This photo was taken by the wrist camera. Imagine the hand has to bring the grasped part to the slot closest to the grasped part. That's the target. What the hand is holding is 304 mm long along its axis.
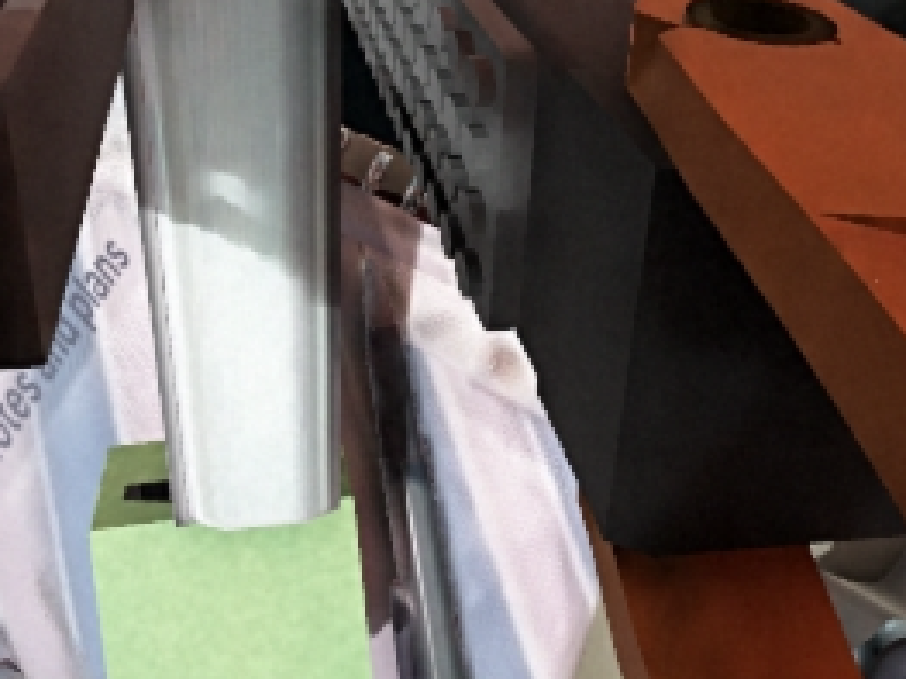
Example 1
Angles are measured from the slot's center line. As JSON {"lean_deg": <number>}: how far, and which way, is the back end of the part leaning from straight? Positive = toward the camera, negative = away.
{"lean_deg": 19}
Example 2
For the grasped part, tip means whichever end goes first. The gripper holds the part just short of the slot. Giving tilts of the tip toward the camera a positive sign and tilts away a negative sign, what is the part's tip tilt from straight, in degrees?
-19°
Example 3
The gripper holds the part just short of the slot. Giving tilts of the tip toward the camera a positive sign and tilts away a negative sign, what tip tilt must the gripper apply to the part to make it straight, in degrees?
+19°
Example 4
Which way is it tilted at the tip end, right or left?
left
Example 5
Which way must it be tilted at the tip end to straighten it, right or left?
right
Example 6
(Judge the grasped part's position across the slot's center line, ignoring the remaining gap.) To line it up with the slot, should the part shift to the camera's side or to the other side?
the other side
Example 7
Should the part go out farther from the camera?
Yes
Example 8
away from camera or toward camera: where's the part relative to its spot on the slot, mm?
toward camera, 15 mm
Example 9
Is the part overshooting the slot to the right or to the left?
right
